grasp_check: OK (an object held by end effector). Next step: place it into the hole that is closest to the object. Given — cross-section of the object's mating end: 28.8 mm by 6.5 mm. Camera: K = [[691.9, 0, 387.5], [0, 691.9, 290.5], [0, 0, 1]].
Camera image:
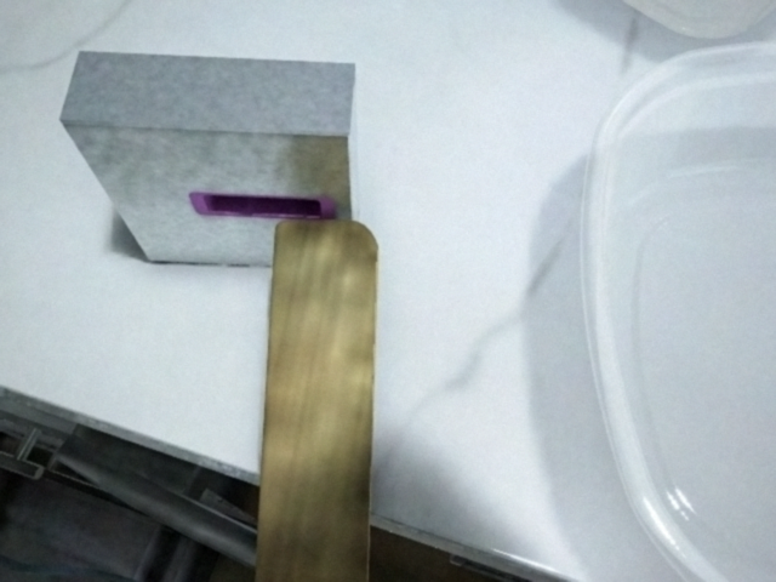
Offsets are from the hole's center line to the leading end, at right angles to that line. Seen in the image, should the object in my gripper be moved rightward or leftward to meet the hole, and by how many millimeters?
Leftward, 18.6 mm

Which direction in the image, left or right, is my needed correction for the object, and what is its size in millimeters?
Left, 18.6 mm

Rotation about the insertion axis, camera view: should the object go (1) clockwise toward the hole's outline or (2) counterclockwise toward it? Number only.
2

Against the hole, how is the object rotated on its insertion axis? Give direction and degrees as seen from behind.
Clockwise 4°

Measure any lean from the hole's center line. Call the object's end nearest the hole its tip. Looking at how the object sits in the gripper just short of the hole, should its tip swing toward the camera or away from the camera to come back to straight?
Its tip should swing 5° toward the camera.

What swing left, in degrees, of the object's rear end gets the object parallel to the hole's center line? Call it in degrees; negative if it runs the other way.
0

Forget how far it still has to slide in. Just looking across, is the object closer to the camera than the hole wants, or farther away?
farther away

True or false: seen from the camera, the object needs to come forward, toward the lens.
True
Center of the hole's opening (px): [263, 206]
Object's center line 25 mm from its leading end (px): [324, 300]
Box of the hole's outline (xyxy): [201, 194, 322, 218]
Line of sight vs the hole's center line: 60°
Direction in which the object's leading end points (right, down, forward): [0.01, -0.87, 0.49]
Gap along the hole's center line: 1.8 mm
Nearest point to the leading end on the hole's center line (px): [262, 212]
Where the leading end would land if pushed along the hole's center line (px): [329, 217]
